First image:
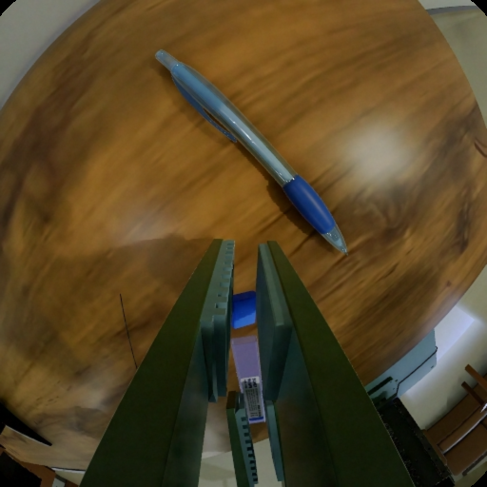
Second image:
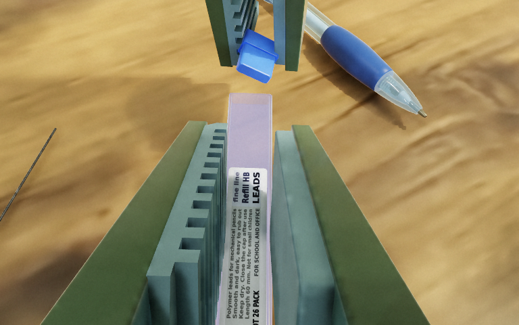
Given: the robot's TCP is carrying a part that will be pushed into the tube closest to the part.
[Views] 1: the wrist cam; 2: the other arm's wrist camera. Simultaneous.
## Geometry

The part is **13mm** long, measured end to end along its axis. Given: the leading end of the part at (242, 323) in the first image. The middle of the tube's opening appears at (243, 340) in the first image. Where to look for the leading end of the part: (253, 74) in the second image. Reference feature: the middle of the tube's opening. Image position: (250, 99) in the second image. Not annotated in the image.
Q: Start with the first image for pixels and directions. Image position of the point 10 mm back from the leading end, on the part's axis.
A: (243, 301)

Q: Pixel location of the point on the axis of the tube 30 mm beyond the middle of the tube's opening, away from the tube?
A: (234, 274)

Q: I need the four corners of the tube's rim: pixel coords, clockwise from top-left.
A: (231, 339), (254, 335), (256, 341), (232, 345)

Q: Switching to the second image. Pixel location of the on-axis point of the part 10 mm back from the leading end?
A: (259, 47)

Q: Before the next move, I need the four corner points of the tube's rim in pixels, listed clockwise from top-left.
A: (231, 93), (269, 95), (269, 105), (231, 103)

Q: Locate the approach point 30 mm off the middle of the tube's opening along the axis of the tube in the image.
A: (253, 20)

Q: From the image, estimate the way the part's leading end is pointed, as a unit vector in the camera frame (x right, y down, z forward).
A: [-0.16, 0.83, -0.54]

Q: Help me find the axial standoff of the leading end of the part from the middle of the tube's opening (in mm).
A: 8.7

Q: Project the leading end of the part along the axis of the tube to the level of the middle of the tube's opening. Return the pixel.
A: (252, 99)

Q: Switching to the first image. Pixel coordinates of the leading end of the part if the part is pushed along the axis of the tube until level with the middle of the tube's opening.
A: (245, 340)

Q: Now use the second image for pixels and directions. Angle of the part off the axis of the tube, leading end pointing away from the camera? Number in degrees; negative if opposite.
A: -0.1

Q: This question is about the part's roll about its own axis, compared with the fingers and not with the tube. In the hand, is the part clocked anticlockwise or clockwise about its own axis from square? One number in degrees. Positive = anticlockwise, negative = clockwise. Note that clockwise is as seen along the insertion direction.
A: +28.0

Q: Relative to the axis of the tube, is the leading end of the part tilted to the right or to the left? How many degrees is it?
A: 8.4° left

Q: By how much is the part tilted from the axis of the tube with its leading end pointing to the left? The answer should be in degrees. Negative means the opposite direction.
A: +8.4

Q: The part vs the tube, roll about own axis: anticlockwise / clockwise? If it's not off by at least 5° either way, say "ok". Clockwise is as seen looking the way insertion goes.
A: Anticlockwise
